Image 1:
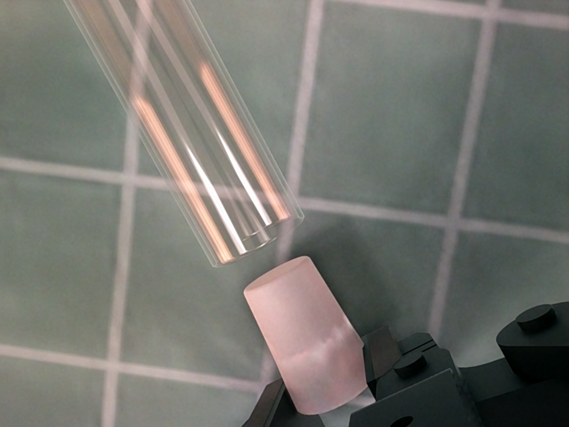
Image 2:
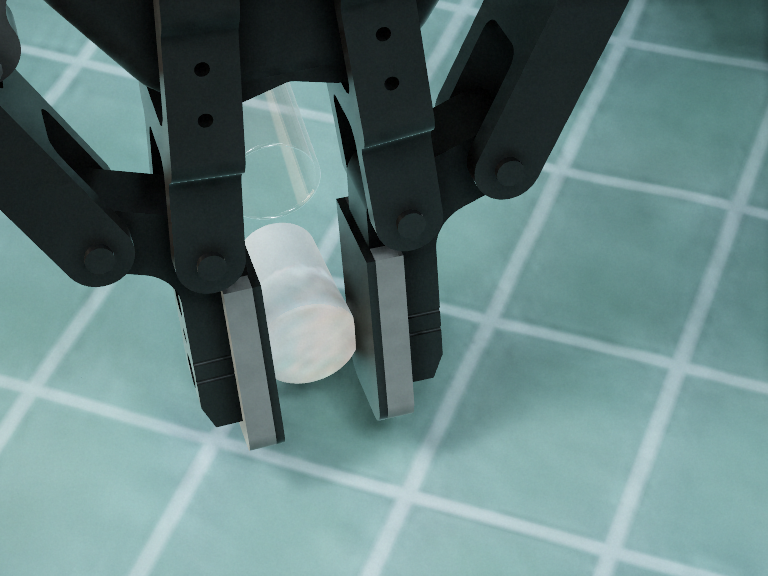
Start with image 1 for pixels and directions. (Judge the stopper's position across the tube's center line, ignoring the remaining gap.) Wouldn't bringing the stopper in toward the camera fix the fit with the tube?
Yes

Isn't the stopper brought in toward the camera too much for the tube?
No

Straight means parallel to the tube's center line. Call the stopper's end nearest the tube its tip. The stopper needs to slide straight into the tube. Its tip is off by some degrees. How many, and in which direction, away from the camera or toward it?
4 degrees, away from the camera.
